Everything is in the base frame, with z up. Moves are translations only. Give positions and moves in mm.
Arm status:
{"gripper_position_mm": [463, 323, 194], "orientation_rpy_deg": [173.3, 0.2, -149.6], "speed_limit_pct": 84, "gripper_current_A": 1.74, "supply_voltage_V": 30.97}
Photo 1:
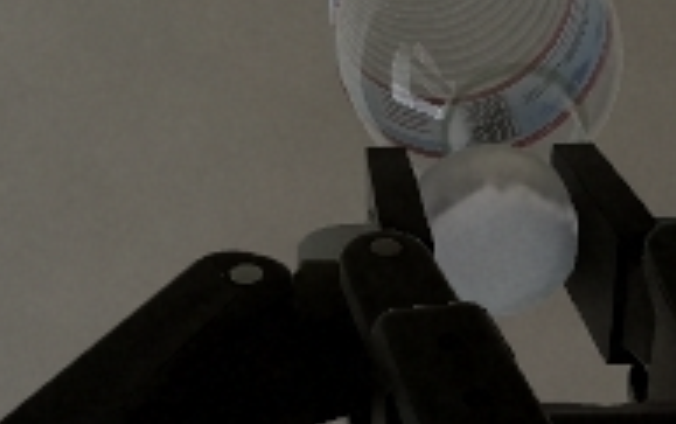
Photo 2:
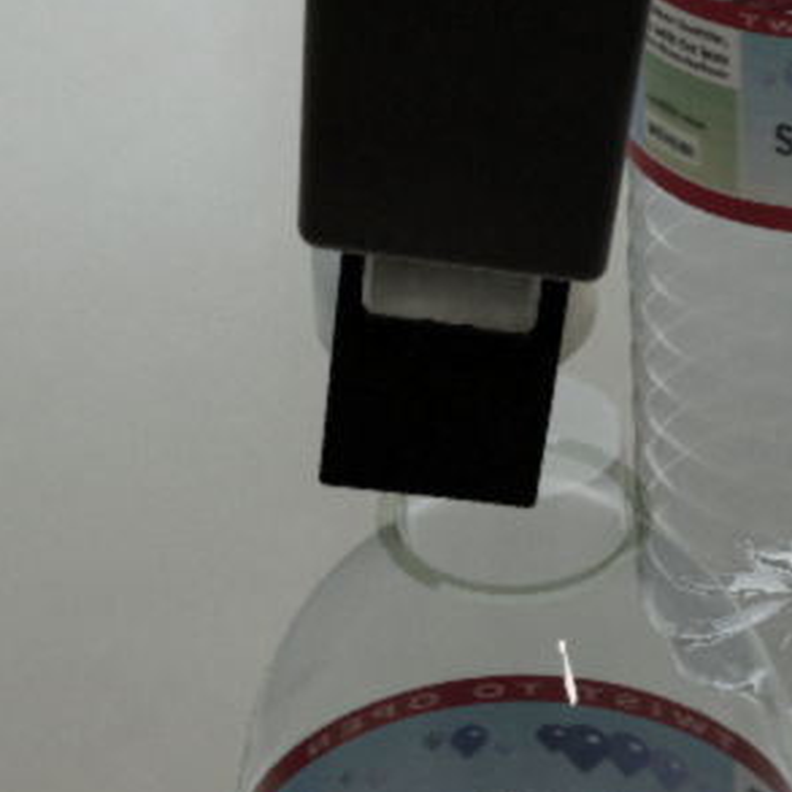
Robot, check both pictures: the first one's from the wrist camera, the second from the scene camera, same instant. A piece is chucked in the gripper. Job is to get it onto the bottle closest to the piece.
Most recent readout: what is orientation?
[173.3, 0.2, -149.6]
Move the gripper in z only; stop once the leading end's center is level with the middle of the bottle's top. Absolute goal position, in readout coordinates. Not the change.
[463, 323, 186]
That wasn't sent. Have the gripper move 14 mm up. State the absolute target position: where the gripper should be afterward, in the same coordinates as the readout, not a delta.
[463, 323, 208]
